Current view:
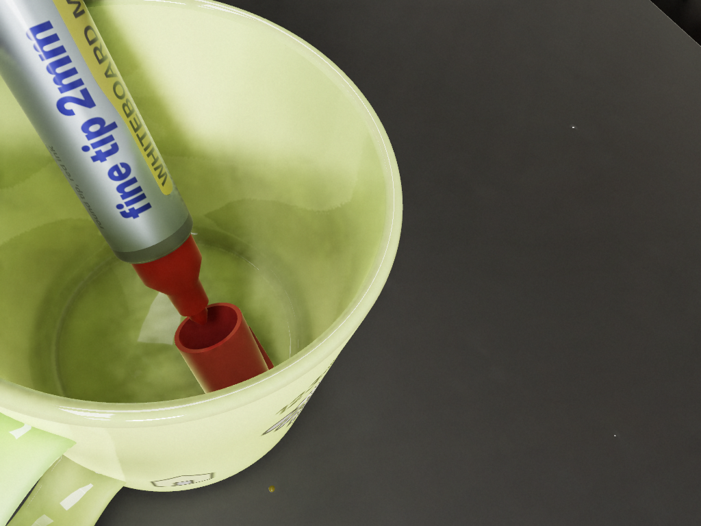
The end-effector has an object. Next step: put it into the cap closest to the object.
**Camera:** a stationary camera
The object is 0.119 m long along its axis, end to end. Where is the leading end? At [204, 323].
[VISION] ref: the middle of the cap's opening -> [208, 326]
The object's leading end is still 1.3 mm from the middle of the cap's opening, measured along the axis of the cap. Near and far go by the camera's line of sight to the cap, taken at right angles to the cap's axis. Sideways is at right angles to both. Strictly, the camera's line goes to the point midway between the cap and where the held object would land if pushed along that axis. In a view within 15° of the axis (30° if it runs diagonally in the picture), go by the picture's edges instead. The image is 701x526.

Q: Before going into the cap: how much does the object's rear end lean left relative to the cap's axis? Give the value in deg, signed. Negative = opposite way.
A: +1
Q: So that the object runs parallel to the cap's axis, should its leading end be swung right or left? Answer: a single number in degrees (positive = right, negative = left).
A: -1
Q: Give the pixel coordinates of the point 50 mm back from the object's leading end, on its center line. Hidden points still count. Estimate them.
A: [101, 142]
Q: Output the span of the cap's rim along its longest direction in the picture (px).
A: 63 px
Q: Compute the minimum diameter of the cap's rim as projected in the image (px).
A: 36 px
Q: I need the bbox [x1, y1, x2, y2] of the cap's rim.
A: [178, 305, 237, 349]
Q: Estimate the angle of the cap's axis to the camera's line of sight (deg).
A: 53°
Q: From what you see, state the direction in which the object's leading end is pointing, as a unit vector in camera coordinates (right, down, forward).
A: [0.24, 0.76, 0.60]
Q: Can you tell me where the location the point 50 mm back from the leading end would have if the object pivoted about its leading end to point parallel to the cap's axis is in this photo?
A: [103, 140]
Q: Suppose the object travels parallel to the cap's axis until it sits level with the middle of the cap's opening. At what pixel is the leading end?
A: [206, 327]
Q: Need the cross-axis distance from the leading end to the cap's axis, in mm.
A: 1 mm
